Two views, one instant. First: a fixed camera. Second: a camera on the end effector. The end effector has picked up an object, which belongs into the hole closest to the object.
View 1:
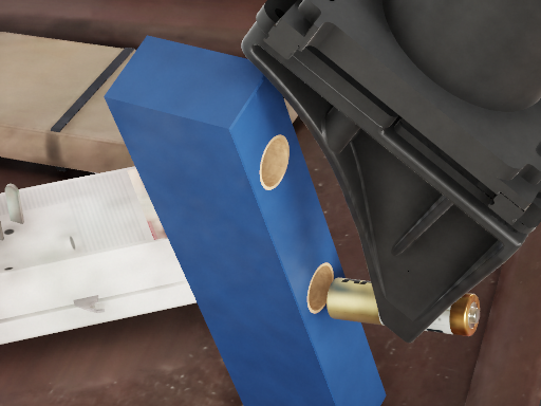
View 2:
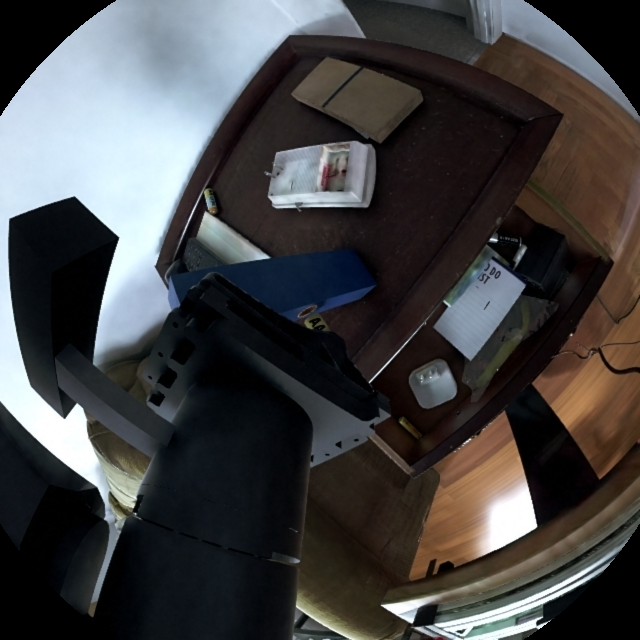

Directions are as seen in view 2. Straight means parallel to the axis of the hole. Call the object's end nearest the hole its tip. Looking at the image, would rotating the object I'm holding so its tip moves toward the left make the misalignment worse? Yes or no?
Yes
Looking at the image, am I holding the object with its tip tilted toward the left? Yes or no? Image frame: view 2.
Yes
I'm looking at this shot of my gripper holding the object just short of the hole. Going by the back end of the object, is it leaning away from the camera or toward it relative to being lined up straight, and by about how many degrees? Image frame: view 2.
Toward the camera, 8°
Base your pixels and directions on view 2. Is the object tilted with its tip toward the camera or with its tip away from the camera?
It's tilted 8° with its tip away from the camera.
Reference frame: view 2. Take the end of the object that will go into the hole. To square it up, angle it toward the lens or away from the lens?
Toward the lens
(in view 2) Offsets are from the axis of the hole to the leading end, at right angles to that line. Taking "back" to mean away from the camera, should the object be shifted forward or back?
forward
